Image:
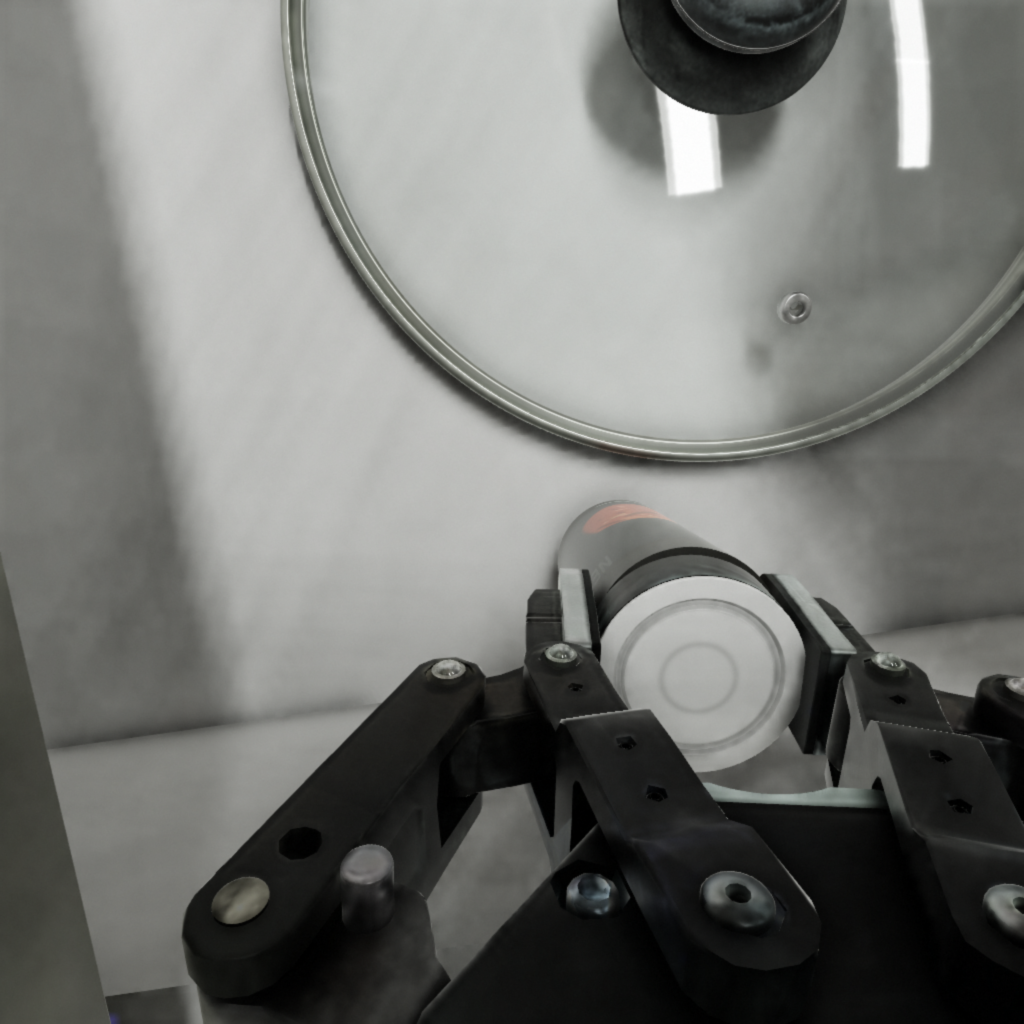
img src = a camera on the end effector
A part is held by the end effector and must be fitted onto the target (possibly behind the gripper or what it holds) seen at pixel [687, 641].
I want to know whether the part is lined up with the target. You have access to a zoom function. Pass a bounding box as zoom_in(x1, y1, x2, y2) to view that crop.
zoom_in(460, 520, 790, 850)
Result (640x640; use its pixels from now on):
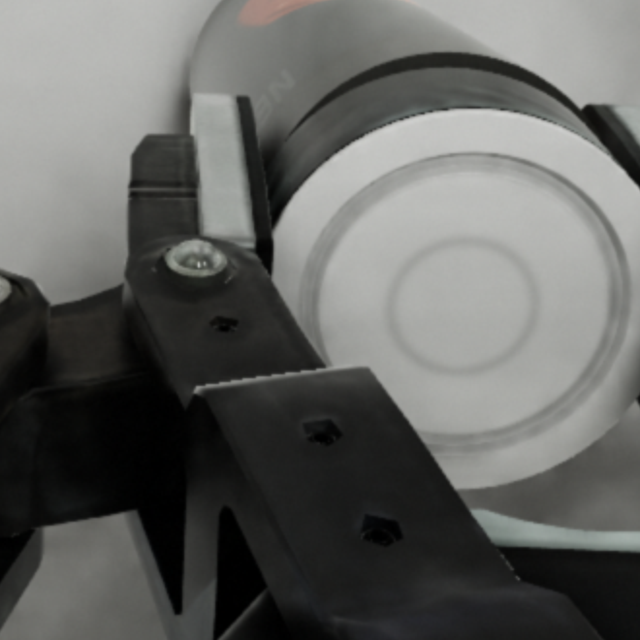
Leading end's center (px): (435, 249)
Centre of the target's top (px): (441, 234)
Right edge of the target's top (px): (626, 233)
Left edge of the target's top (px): (254, 236)
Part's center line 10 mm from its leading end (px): (456, 294)
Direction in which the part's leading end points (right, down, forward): [0.02, -0.25, 0.97]
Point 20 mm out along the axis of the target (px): (496, 299)
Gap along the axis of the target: 4 mm
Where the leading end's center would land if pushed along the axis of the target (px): (425, 237)
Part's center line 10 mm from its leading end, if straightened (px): (461, 281)
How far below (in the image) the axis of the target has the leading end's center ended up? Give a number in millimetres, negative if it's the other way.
0
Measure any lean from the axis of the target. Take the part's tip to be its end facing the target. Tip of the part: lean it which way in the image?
Left
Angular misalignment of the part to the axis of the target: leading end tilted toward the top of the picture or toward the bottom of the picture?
Up
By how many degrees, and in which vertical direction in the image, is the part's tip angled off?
7° up
